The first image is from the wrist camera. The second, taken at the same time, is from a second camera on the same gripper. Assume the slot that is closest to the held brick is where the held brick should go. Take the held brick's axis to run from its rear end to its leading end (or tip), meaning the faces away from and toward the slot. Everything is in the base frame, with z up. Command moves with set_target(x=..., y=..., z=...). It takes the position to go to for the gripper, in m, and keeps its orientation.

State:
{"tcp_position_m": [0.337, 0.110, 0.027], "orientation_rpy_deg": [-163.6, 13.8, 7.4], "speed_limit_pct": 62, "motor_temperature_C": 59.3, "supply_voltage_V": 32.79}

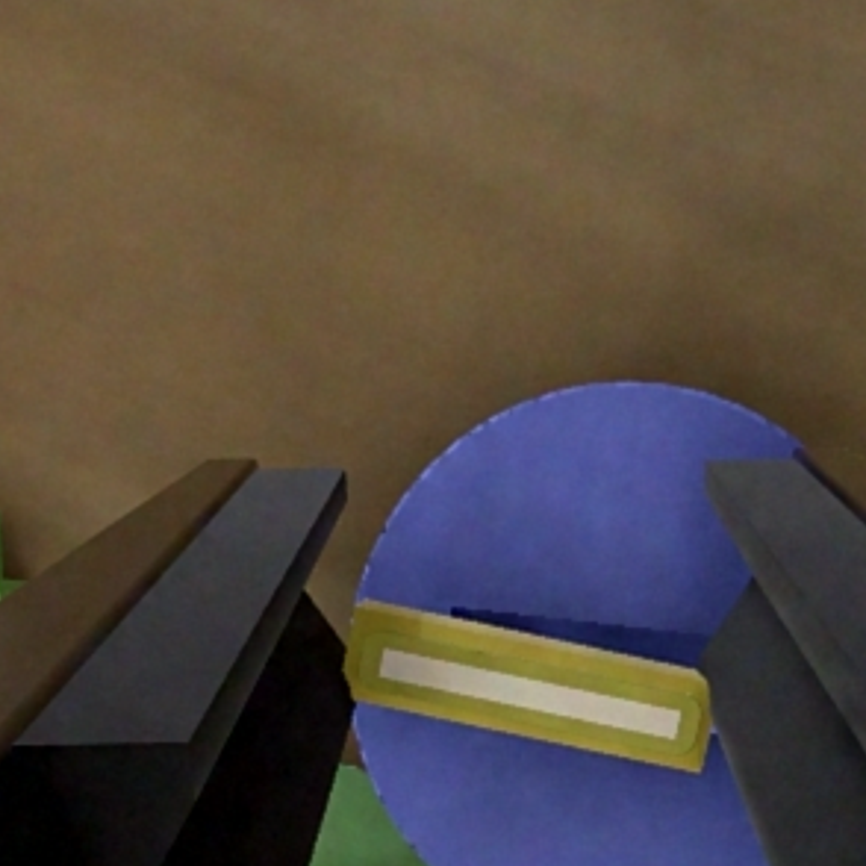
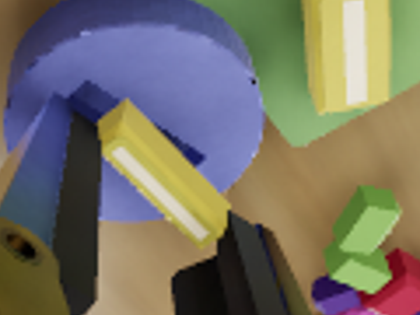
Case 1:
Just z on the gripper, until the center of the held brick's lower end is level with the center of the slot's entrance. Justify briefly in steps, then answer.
Now at [0.337, 0.110, 0.027]
Move by [0.000, 0.000, -0.006]
x: 0.337 + 0.000 = 0.337
y: 0.110 + 0.000 = 0.110
z: 0.027 - 0.006 = 0.021
Final answer: set_target(x=0.337, y=0.110, z=0.021)
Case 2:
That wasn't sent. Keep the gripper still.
set_target(x=0.337, y=0.110, z=0.027)
